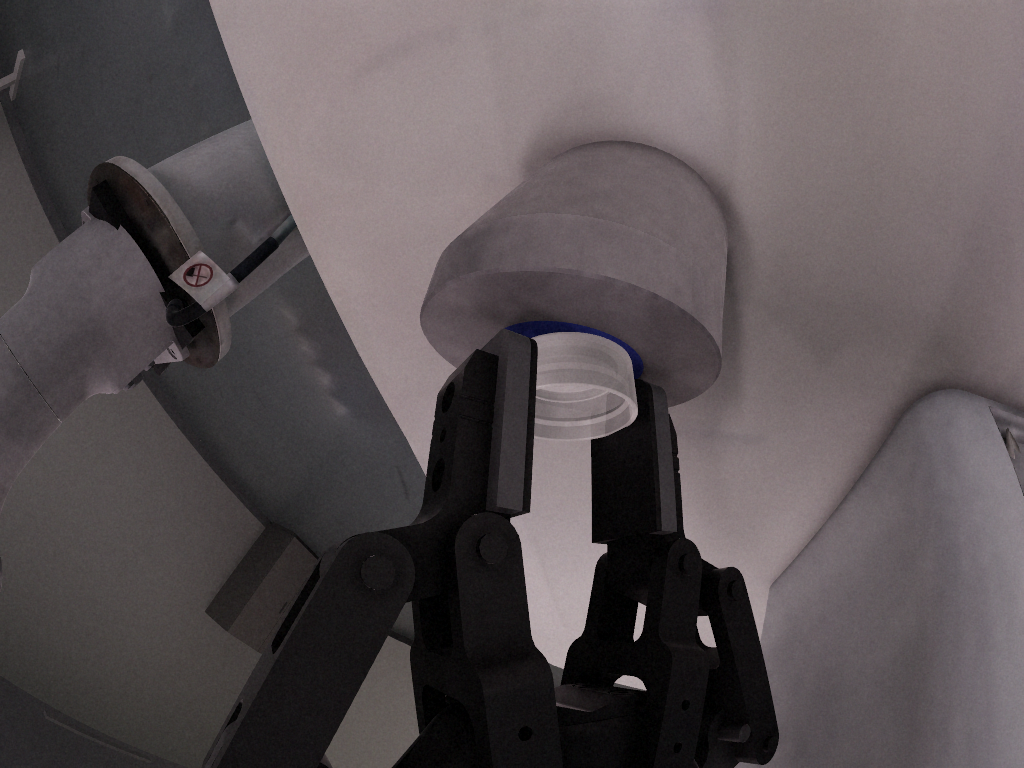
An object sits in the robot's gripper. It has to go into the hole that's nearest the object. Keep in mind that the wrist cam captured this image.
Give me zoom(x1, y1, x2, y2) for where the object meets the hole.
zoom(460, 210, 710, 460)
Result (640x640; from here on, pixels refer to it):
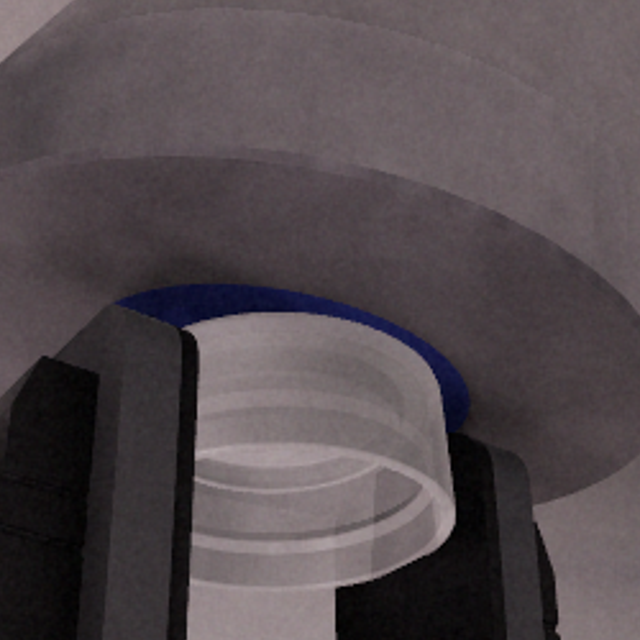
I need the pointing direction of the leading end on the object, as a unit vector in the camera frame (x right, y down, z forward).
[0.04, -0.89, 0.46]
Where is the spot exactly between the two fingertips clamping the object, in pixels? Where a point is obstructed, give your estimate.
(276, 483)
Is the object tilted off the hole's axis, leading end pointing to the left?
Yes
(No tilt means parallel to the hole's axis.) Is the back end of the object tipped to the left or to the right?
right
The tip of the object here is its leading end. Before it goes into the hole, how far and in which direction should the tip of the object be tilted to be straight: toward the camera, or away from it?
6.6° toward the camera
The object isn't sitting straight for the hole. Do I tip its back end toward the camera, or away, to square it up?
Away
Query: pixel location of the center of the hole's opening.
(274, 384)
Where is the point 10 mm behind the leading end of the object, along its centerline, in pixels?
(274, 497)
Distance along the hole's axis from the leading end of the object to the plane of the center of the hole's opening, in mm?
5.1 mm
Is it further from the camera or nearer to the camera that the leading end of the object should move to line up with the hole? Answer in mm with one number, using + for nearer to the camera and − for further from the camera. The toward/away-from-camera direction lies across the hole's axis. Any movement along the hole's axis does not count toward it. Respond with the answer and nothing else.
-7.3
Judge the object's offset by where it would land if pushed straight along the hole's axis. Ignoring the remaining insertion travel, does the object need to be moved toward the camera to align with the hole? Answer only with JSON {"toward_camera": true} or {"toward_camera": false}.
{"toward_camera": false}
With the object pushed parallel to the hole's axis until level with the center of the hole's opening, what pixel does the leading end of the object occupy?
(282, 353)
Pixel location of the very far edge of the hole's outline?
(263, 442)
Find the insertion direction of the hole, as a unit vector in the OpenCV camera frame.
[0.21, -0.91, 0.34]
